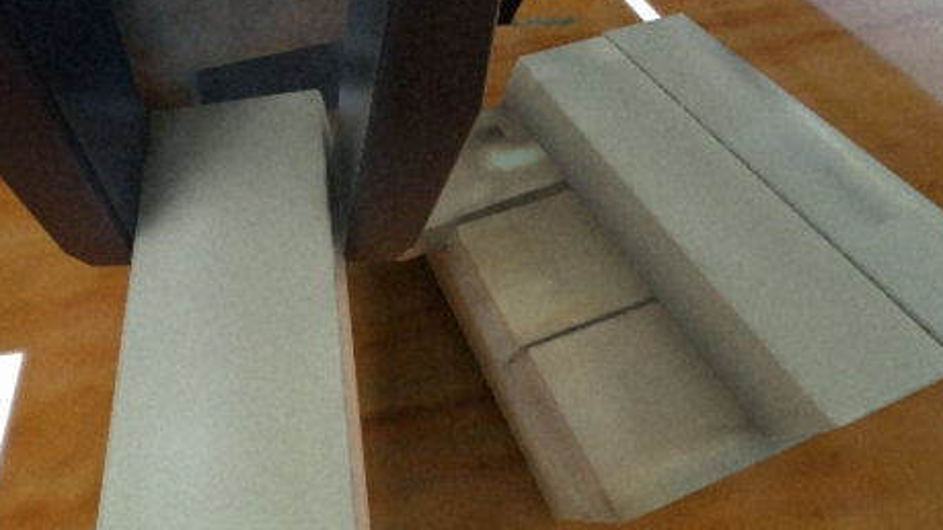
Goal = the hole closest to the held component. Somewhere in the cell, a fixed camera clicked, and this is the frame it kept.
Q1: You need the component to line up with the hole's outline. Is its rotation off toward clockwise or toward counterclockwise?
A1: It's off toward counterclockwise.

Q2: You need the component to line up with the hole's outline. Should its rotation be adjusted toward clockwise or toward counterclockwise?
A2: It should be adjusted toward clockwise.

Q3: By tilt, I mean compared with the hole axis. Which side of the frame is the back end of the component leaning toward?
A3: Left

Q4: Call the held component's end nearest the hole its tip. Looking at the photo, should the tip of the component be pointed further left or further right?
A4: It should be pointed further left.

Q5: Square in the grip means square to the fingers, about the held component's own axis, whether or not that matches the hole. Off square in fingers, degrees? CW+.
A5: -10°

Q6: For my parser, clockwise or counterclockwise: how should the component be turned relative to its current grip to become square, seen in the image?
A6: clockwise

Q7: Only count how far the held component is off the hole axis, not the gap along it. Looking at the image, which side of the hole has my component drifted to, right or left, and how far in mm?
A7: Left, 5.7 mm

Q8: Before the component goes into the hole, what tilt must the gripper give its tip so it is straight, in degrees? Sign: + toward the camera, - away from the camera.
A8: -9°

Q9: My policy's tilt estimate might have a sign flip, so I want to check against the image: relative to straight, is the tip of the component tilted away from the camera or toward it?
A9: The tip is tilted toward the camera.
